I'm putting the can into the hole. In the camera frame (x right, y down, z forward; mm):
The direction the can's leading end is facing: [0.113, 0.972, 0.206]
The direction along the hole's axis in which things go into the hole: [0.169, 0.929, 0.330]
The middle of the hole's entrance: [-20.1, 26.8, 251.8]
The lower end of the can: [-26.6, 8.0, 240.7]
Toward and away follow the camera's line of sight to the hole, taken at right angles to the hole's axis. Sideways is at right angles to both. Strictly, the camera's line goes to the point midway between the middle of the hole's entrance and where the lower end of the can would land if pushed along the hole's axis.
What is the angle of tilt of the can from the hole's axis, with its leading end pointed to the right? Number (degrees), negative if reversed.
-4

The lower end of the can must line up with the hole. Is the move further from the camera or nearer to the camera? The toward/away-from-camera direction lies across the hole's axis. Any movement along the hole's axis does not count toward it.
further

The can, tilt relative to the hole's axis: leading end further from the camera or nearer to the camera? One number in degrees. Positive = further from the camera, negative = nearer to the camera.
-7

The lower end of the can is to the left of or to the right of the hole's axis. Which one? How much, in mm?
3.4 mm left
